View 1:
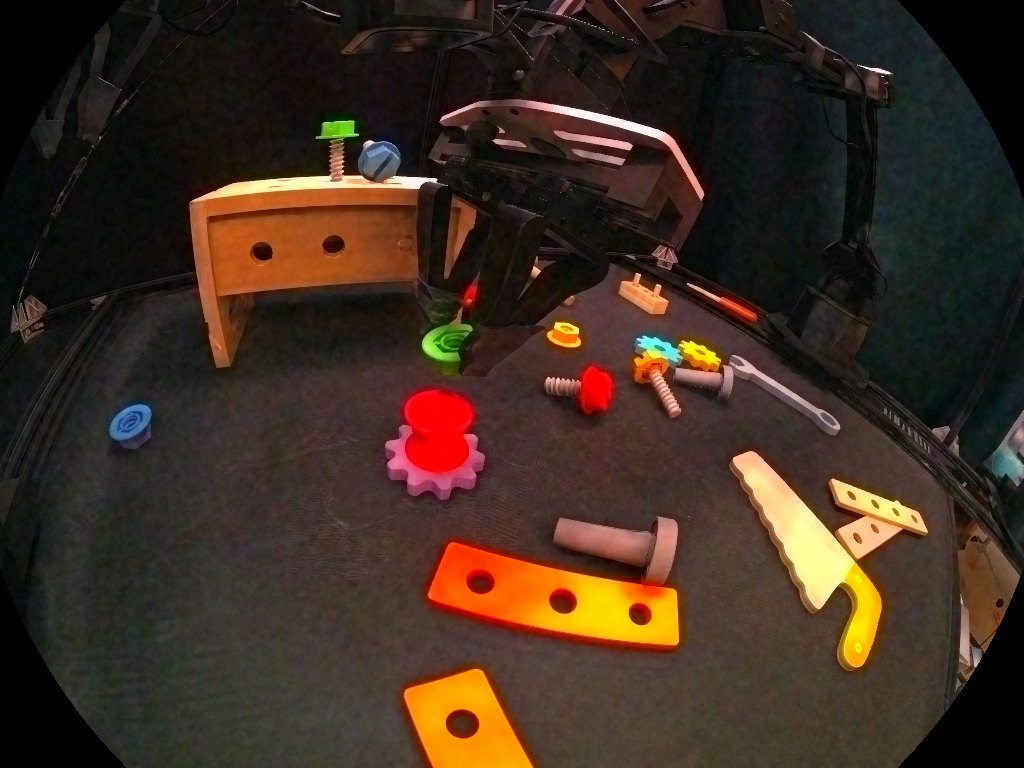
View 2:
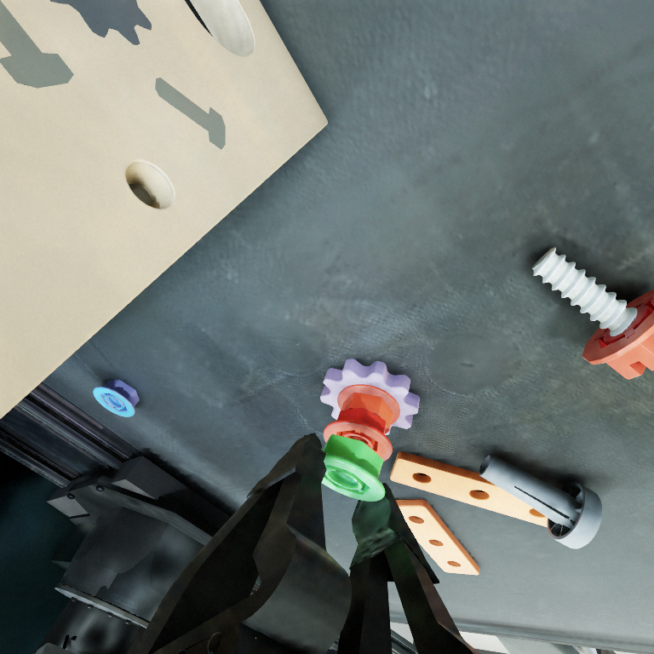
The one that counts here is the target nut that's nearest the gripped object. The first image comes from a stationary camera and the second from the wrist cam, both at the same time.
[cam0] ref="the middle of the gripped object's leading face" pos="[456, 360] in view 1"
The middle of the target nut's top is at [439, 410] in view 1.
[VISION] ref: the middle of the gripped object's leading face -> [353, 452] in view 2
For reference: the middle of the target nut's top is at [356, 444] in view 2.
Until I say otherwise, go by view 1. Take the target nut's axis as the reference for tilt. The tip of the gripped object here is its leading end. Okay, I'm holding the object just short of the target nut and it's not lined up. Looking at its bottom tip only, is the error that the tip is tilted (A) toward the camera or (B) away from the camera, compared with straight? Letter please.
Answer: B
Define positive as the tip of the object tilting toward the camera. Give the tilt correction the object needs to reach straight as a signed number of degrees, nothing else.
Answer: 5
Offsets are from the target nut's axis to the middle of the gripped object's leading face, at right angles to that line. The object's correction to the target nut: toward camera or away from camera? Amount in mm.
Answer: Toward camera, 20.8 mm.
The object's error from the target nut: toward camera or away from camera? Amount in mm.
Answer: Away from camera, 20.8 mm.
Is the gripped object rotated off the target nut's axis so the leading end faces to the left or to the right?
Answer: Right
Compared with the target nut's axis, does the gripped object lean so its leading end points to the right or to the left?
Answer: Right
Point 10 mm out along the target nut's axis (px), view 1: [440, 393]
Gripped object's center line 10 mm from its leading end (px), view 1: [456, 344]
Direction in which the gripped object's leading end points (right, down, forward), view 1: [-0.05, 0.78, 0.63]
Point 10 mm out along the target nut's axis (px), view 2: [351, 463]
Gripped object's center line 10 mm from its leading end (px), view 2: [345, 474]
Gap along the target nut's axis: 16.8 mm
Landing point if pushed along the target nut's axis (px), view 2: [362, 419]
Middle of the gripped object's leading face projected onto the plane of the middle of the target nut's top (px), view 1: [454, 387]
